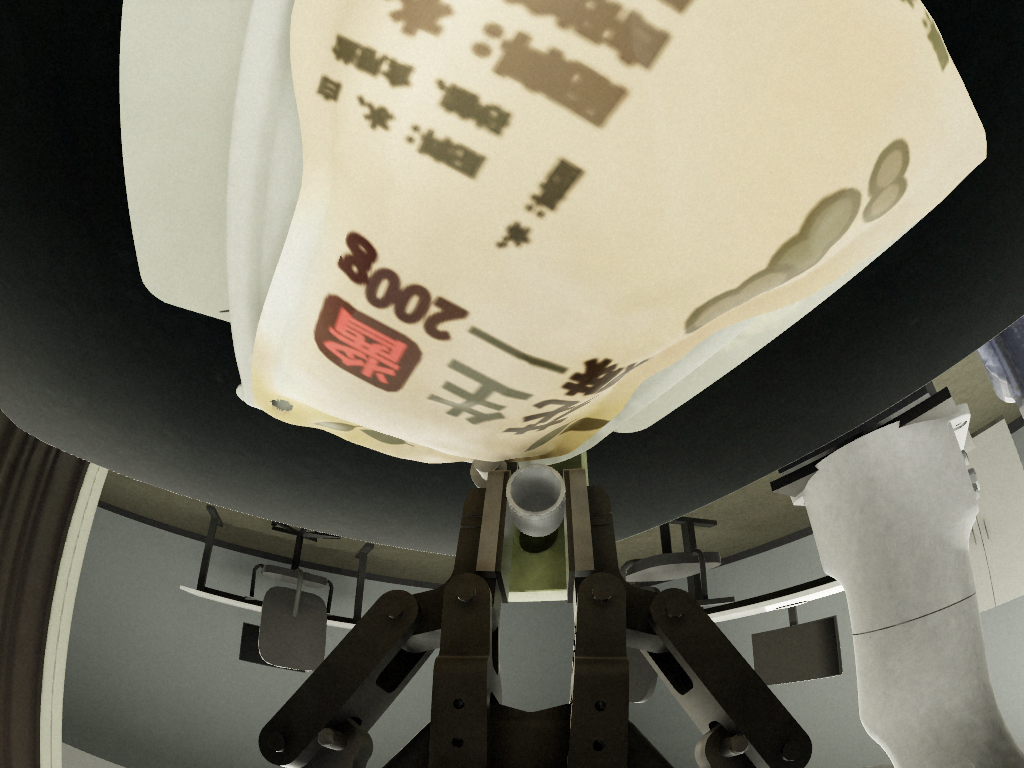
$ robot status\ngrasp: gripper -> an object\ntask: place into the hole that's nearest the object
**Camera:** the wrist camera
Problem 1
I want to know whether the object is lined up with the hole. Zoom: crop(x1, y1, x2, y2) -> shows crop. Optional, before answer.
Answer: crop(470, 460, 610, 600)
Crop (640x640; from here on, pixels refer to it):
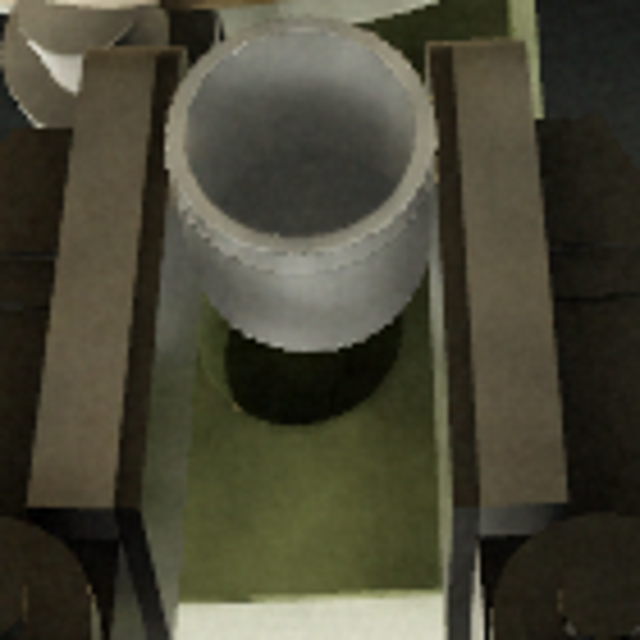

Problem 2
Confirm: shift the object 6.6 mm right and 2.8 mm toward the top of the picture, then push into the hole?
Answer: No. That move goes the wrong way. Swing the object's tail end 8 degrees left and 6 degrees toward the bottom of the picture, pivoting on its leading end. Move the object 6.6 mm left and 2.8 mm toward the top of the picture. Then push it straight in.
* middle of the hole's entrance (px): [299, 324]
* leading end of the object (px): [311, 248]
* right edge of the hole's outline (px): [404, 315]
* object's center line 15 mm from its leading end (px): [302, 158]
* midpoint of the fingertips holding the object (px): [309, 200]
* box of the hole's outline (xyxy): [196, 225, 403, 425]
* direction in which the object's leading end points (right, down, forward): [0.09, 0.64, 0.76]
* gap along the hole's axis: 30.2 mm
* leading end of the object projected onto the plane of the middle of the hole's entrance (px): [375, 349]
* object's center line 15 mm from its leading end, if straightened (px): [270, 182]
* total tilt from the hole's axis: 10 degrees
